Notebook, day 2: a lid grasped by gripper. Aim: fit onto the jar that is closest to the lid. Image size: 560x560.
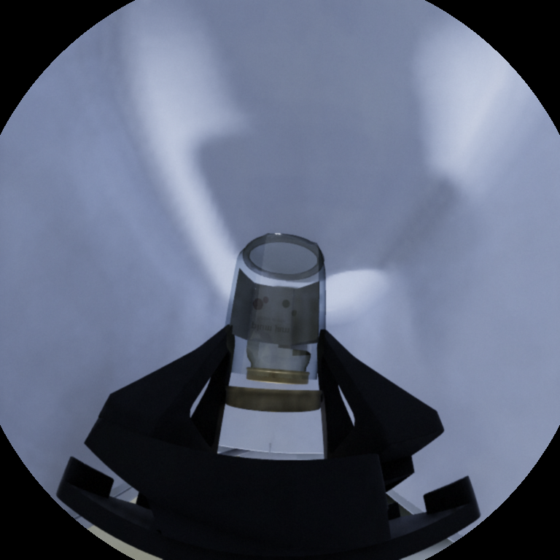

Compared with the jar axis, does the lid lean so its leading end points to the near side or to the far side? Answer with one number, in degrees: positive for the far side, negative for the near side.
4

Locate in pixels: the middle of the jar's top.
[273, 377]

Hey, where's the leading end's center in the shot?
[273, 389]

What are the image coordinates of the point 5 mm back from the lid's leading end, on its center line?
[273, 399]

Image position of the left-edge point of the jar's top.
[230, 372]

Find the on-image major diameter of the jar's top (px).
87 px

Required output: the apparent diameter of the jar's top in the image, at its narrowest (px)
1 px

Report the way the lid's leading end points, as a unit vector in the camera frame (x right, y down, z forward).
[0.04, -0.87, 0.49]
